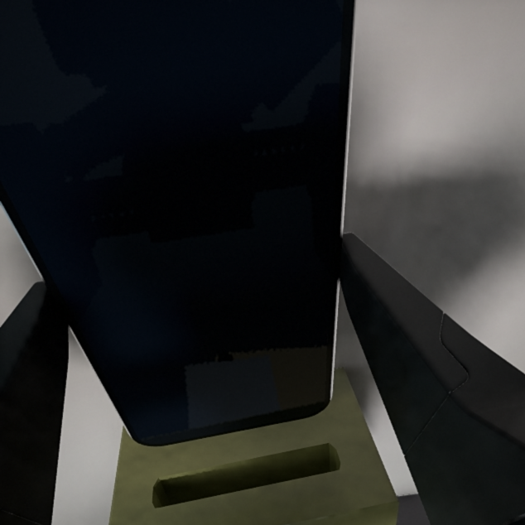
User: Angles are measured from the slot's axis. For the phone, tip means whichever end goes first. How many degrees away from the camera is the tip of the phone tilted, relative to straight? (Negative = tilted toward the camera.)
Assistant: 7°
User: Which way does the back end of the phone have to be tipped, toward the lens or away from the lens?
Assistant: Away from the lens
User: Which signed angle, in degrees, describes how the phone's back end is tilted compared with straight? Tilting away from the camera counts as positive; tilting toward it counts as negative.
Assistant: -7°
